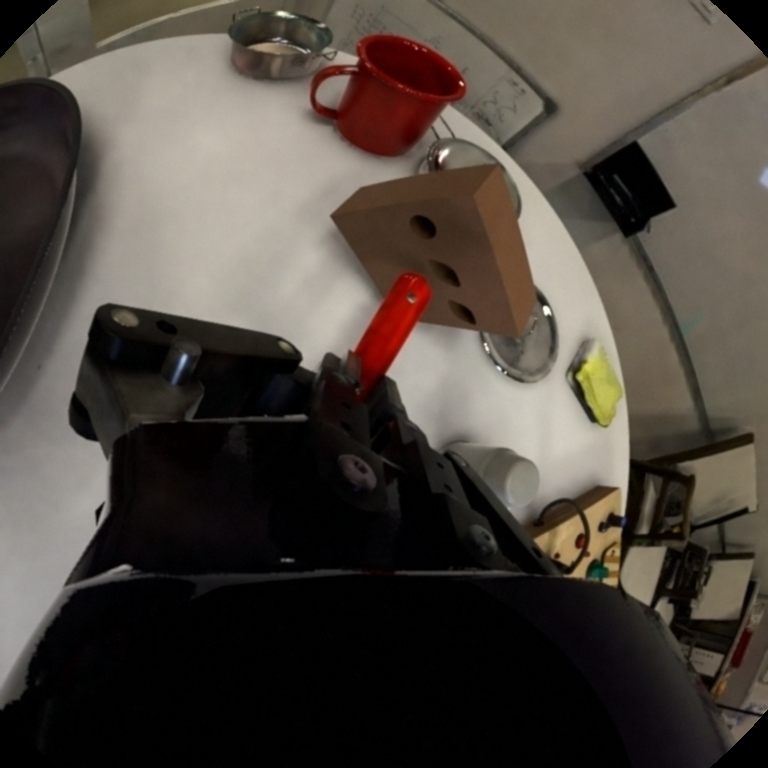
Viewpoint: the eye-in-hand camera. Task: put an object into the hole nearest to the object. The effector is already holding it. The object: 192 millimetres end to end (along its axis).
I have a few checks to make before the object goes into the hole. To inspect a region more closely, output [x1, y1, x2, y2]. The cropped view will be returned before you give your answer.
[310, 250, 480, 420]
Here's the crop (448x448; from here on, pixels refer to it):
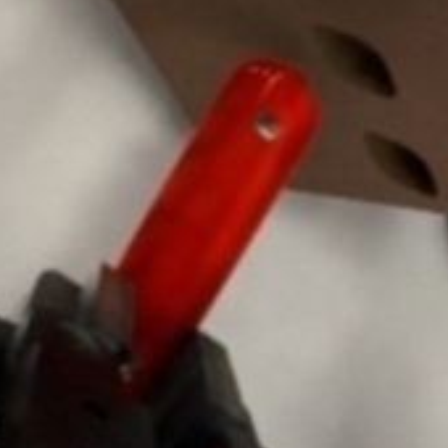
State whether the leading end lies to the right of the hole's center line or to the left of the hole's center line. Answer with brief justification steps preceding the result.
Leading end at (292, 73), hole at (355, 61)
Gap along the axis ≈ 9.7 mm
Pushed straight in, it lands at (315, 41)
Its miss has a component of 44.0 px to the left
Scale that way ≈ 5.12 px/mm
Offset = 44.0 / 5.12 = 8.6 mm
Answer: left
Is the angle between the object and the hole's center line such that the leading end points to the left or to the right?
left
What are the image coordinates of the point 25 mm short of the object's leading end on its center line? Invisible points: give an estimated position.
(232, 170)
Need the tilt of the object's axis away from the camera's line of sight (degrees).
55°
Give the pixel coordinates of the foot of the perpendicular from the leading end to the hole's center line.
(332, 94)
